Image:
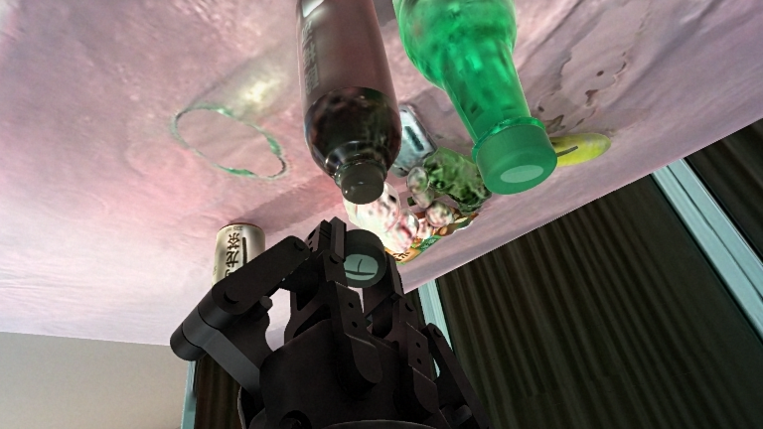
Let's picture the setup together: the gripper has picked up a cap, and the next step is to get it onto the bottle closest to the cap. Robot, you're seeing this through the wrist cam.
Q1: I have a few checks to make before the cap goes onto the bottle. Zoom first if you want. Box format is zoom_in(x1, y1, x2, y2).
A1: zoom_in(270, 140, 440, 310)
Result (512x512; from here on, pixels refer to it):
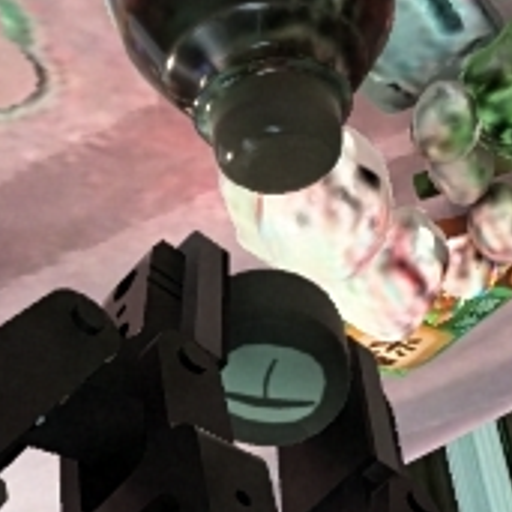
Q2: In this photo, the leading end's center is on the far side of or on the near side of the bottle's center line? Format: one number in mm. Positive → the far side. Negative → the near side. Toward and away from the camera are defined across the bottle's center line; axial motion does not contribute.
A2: 1
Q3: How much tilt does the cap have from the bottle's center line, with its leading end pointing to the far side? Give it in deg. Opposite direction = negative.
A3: 26.9
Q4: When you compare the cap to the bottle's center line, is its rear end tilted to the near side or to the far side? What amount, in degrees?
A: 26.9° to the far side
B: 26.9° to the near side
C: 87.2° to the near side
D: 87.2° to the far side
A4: B
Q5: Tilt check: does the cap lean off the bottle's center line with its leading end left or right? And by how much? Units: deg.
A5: right, 2.5°
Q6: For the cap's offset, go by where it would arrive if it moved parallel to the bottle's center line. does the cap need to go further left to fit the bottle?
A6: no
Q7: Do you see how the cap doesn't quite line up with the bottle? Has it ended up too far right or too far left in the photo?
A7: It's ended up too far left.
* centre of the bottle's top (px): (283, 168)
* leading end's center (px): (265, 333)
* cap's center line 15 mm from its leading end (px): (268, 383)
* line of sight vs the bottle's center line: 54.2°
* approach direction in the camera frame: [-0.15, -0.83, 0.54]
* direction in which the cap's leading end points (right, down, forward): [-0.08, -0.50, 0.86]
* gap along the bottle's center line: 35 mm
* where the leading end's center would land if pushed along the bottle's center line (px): (244, 177)
